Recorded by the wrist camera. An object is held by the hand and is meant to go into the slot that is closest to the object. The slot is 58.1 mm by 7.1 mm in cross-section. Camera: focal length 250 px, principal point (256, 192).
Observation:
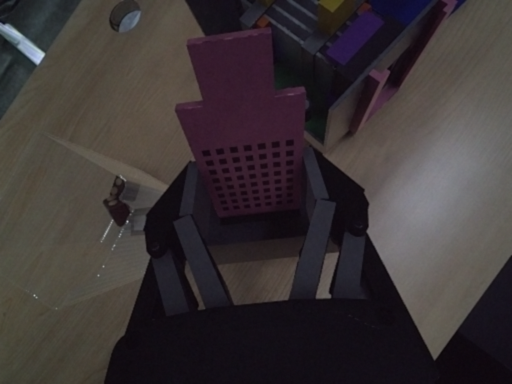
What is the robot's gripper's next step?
Tilt the object's rear end 2 degrees toward the viewer, pivoting on its leading end. Then slide it straight in.

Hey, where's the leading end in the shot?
(259, 211)

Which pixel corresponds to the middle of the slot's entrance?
(260, 217)

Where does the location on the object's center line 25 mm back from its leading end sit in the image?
(255, 188)

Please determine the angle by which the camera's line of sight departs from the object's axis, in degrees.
35

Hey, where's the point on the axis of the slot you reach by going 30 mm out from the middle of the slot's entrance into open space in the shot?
(255, 192)

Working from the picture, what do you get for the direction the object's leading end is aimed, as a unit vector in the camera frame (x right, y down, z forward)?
[0.11, 0.62, 0.78]

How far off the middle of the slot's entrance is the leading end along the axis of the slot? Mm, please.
8 mm

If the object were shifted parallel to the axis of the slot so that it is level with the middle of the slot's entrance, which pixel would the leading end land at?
(260, 217)

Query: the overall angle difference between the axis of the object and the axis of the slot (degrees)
2
